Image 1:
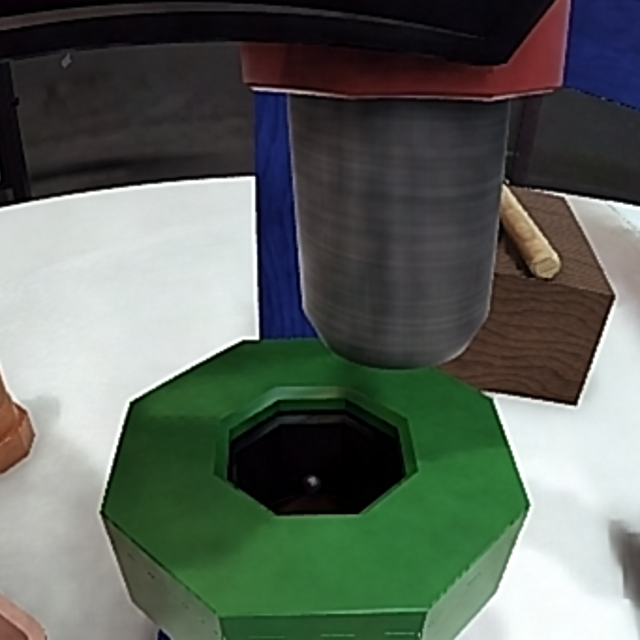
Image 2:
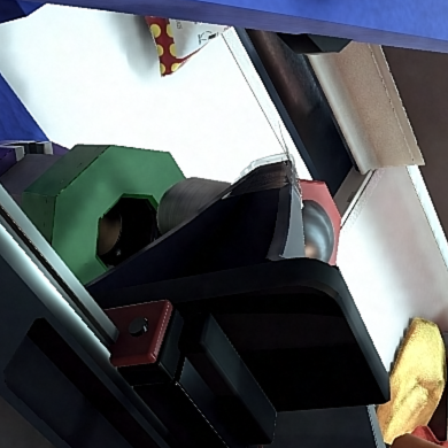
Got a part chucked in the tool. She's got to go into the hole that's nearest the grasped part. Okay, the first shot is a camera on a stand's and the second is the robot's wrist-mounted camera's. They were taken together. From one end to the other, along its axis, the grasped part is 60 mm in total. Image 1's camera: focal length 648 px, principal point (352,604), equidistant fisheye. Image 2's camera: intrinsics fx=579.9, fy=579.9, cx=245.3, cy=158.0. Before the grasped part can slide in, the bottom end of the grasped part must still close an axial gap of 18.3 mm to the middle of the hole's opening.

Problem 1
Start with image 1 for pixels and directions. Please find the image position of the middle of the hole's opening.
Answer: (315,443)

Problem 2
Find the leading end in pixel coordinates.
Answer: (395,330)

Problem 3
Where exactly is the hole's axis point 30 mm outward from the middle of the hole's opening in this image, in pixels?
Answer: (321,265)

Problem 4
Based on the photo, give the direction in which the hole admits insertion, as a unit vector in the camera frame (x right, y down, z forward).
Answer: [-0.06, 0.56, 0.82]

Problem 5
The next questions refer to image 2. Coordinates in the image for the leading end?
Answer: (182,212)

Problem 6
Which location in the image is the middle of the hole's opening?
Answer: (133,236)

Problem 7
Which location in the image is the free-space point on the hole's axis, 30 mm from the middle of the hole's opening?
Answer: (192,248)

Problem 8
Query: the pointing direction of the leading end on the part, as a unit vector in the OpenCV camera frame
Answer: [-0.69, -0.08, 0.72]

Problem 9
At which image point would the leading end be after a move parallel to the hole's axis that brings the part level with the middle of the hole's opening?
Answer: (147,207)

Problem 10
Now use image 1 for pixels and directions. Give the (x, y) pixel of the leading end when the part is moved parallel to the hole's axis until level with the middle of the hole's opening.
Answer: (383,428)

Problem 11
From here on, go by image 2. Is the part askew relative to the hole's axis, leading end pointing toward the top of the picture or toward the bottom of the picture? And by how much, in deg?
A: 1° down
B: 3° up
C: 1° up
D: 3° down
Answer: B

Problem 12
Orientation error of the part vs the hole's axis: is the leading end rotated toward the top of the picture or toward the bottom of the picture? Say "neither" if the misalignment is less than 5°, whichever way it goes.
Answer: neither

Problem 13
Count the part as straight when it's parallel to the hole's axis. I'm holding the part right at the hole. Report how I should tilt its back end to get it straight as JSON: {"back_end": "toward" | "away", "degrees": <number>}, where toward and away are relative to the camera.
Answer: {"back_end": "away", "degrees": 3}

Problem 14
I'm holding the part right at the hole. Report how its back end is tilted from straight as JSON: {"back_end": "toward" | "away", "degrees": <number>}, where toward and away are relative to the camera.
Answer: {"back_end": "toward", "degrees": 3}

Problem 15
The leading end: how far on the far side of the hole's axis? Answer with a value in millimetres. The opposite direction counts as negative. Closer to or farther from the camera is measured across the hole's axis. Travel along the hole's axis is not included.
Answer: 3.7

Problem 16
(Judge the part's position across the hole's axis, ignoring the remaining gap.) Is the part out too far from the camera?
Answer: Yes

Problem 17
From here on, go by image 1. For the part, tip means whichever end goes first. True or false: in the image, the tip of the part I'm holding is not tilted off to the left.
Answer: True

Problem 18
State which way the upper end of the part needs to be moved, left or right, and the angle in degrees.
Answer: Right, 5 degrees
